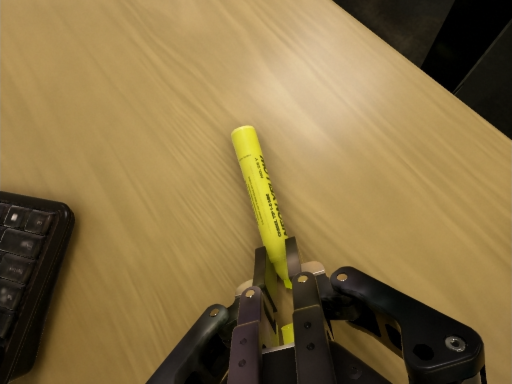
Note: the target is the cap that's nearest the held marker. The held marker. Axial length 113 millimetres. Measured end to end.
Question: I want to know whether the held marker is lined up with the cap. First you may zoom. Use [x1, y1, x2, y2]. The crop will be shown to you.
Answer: [240, 220, 370, 350]
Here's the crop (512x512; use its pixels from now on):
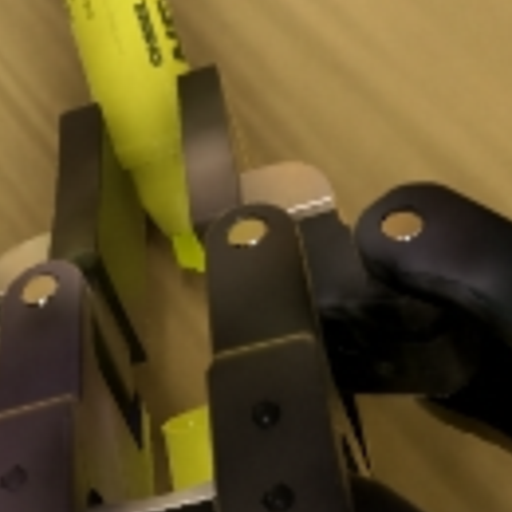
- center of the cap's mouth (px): (208, 415)
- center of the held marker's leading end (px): (204, 274)
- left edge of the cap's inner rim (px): (167, 426)
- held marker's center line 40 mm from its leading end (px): (132, 35)
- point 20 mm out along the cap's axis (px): (172, 283)
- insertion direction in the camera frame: [0.26, 0.93, -0.26]
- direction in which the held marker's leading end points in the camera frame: [0.28, 0.94, -0.20]
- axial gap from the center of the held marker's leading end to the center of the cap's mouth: 19.9 mm
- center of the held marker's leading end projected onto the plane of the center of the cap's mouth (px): (241, 404)
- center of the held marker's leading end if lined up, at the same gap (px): (172, 284)
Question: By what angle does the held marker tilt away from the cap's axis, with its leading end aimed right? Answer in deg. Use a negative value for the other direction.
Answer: +1.3
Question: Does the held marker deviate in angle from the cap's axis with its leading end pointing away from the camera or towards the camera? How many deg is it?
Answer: away, 3.6 deg
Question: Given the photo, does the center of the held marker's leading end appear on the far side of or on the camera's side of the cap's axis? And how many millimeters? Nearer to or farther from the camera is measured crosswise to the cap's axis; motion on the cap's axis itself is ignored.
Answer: Unclear from this view: somewhere between 3.0 mm to the camera's side and 9.0 mm to the far side. I'd look again from closer, or from another side.
